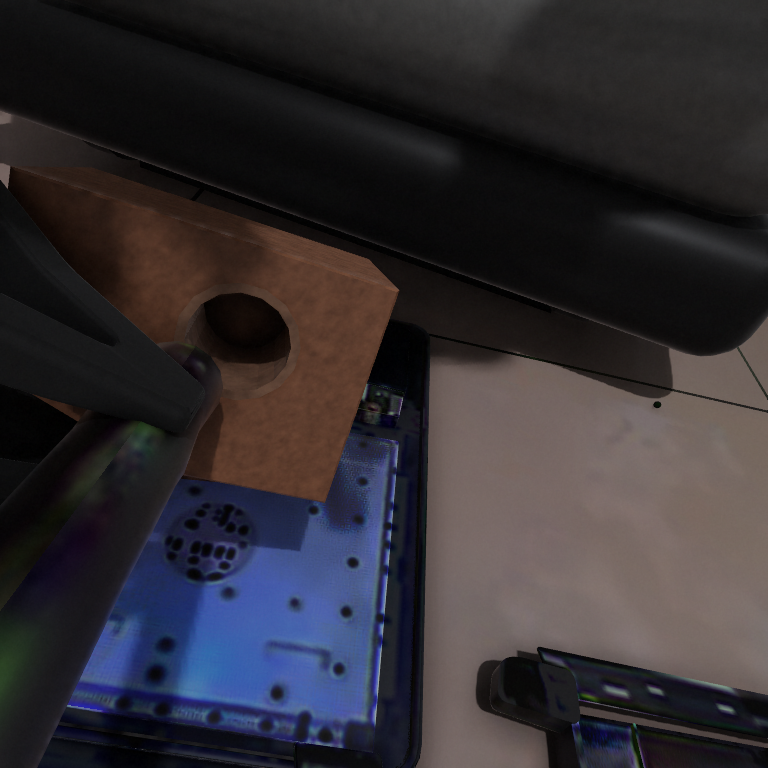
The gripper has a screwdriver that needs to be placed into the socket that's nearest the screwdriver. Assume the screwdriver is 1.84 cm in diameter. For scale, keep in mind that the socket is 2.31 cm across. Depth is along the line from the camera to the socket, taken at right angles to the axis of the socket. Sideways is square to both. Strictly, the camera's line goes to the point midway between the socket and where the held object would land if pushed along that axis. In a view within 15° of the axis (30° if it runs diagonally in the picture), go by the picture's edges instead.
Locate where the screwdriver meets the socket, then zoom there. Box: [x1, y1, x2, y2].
[0, 230, 460, 690]
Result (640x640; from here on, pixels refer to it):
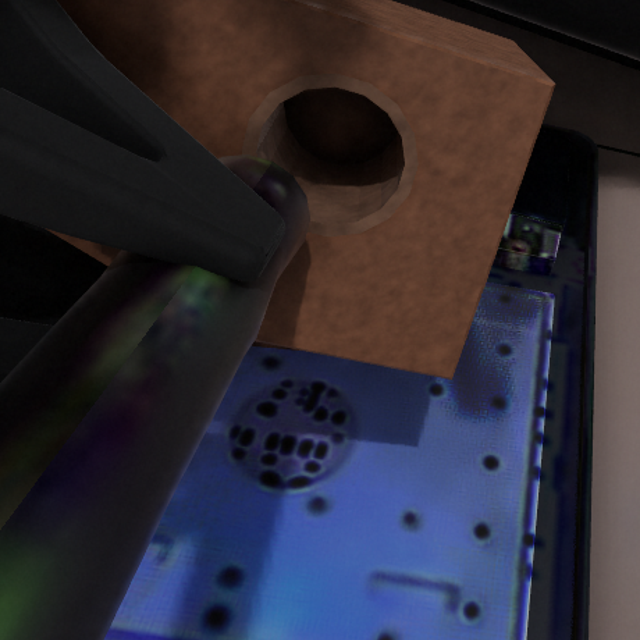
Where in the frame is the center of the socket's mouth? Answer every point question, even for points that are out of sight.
(332, 158)
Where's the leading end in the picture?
(248, 211)
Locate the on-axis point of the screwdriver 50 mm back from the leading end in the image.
(128, 382)
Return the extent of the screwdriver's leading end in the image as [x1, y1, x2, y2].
[185, 153, 310, 266]
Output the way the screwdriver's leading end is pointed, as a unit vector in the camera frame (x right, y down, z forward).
[-0.14, -0.31, 0.94]
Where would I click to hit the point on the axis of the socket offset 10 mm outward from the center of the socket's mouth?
(327, 177)
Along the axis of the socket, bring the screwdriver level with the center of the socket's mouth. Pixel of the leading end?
(257, 193)
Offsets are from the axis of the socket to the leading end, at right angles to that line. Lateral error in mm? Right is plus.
-9 mm
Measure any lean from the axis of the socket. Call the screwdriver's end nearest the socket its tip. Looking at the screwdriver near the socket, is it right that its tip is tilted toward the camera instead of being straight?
No
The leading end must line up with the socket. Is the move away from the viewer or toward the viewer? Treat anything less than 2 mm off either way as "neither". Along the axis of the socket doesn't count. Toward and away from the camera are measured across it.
toward
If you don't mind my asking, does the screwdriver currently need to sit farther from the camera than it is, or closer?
closer
